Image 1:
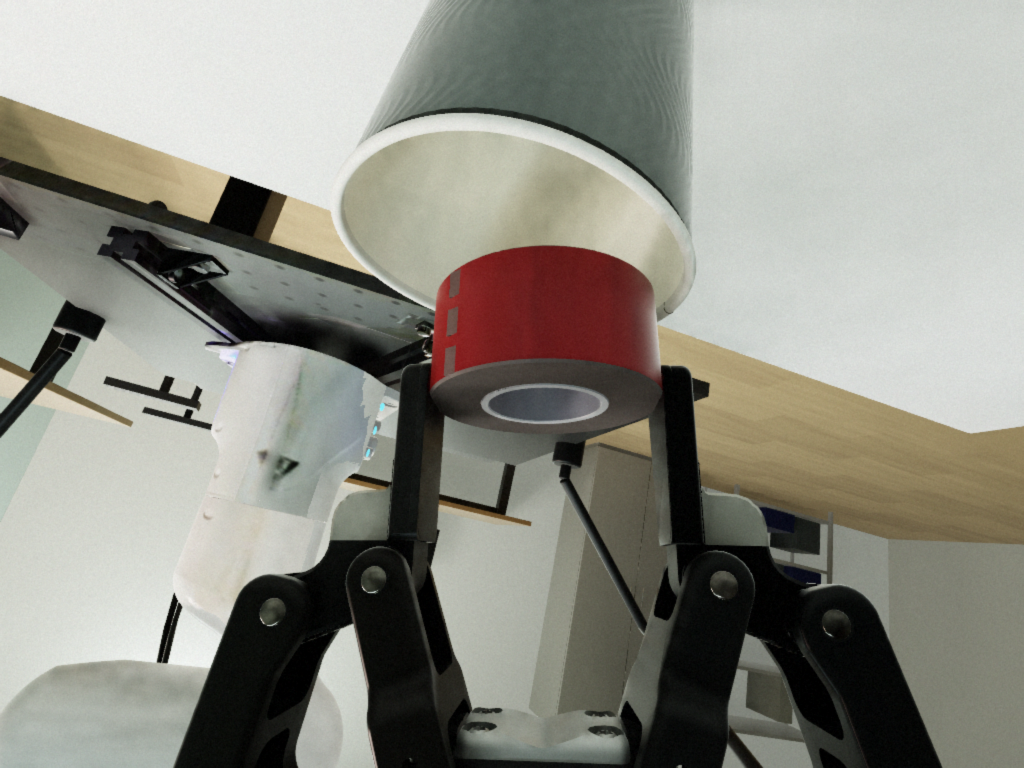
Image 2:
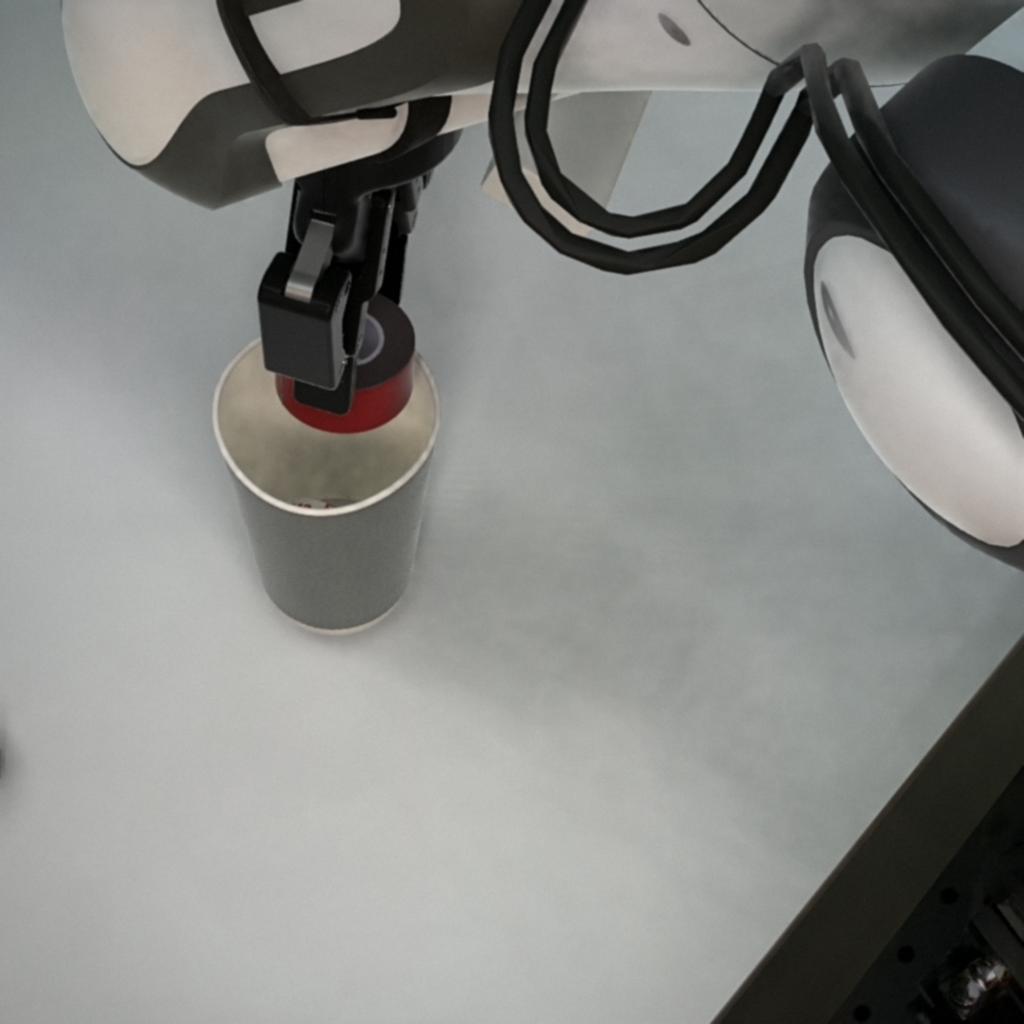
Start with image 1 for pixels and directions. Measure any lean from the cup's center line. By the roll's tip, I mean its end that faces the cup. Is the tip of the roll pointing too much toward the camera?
No
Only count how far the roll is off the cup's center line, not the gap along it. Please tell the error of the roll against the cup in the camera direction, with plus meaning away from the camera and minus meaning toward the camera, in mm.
+2 mm
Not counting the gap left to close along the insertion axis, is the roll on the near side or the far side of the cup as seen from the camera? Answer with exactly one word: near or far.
far
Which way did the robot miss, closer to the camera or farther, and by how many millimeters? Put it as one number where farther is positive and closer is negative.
+2 mm
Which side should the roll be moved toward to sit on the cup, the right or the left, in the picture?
left
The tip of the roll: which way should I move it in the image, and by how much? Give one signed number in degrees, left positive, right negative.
-11°
